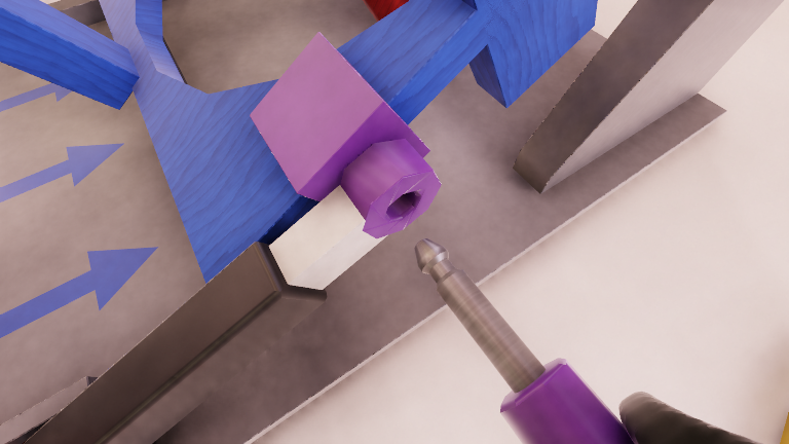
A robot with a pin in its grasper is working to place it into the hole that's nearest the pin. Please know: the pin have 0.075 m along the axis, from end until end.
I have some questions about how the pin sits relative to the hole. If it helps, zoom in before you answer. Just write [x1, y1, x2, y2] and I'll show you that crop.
[300, 130, 510, 340]
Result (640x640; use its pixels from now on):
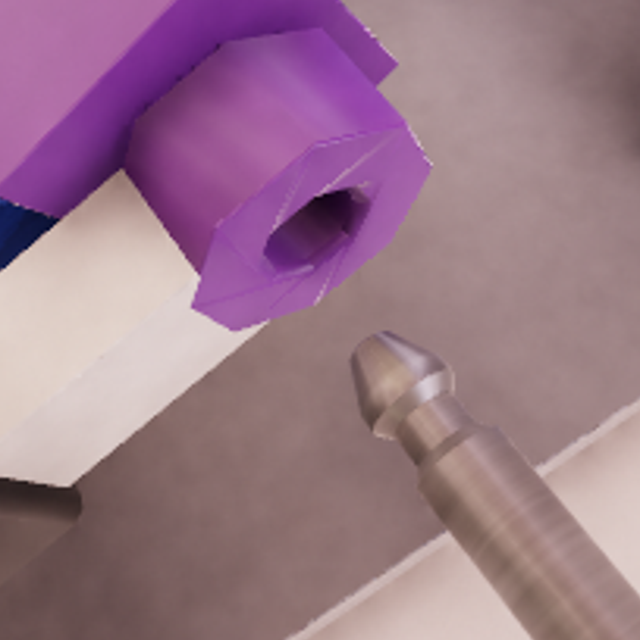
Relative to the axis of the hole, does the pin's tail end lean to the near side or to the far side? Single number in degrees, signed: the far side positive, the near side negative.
-1.6
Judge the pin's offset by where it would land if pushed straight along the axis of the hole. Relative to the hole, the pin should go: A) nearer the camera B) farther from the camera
A
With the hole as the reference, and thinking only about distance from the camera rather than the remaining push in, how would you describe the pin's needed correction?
Closer to the camera
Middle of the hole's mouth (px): (313, 234)
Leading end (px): (367, 346)
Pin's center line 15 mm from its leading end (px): (485, 492)
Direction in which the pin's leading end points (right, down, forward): [-0.56, -0.71, 0.43]
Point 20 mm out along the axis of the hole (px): (472, 429)
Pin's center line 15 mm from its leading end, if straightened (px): (485, 493)
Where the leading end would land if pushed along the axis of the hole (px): (310, 273)
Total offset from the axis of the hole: 6.2 mm
